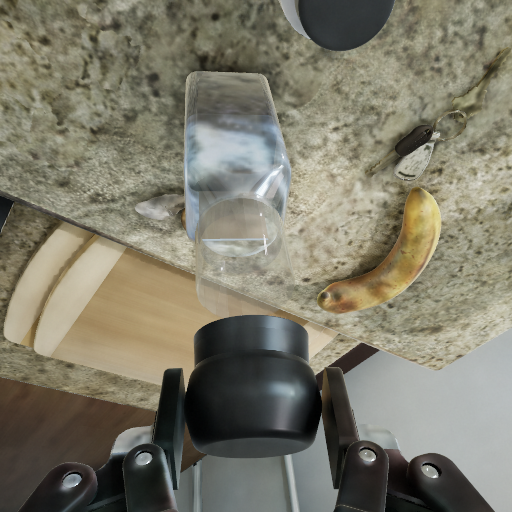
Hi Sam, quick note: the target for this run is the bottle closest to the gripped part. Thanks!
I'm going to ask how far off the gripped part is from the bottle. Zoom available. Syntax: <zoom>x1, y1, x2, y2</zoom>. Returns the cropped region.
<zoom>80, 220, 350, 490</zoom>
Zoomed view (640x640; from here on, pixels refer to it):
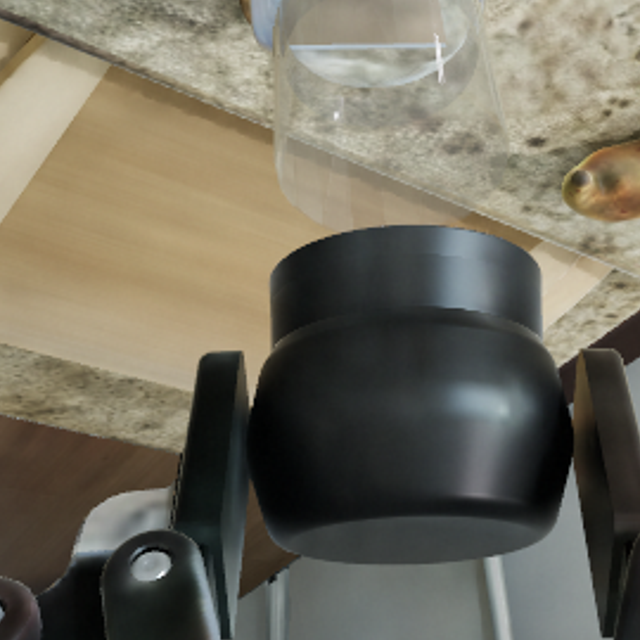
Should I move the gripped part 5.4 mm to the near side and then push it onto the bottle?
No. Tilt the gripped part's tail end 4° right and 12° to the near side, pivoting on its leading end. Then make that move, and guide it straight on.
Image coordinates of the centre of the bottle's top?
[393, 169]
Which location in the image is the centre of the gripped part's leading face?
[405, 283]
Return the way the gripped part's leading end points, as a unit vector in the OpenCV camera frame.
[-0.03, -0.83, 0.55]
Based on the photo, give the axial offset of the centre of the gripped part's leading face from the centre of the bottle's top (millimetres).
21.9 mm
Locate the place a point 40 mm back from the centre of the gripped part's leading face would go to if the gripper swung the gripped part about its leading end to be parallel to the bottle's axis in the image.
[430, 506]
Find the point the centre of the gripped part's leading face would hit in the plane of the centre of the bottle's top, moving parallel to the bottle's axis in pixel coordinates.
[395, 187]
